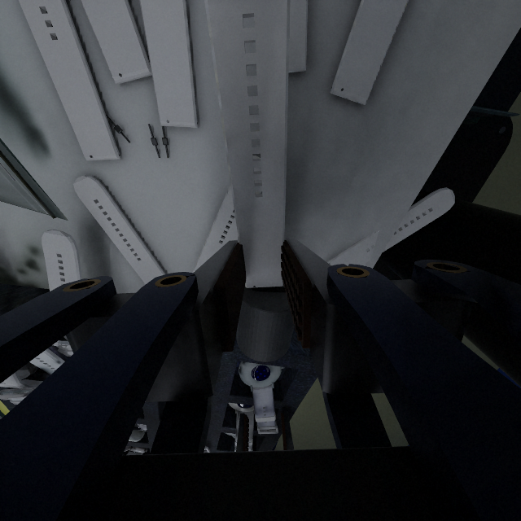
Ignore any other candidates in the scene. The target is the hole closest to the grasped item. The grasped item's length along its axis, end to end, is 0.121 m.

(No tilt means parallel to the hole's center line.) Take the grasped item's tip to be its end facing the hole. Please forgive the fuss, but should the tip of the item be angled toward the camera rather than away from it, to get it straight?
Yes

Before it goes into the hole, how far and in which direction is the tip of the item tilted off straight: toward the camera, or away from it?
12° away from the camera

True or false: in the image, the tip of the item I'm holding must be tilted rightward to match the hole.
False

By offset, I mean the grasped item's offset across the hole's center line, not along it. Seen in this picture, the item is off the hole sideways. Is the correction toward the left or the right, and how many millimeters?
Toward the right, 3.6 mm

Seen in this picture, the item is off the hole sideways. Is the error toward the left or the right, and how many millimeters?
Toward the left, 3.6 mm
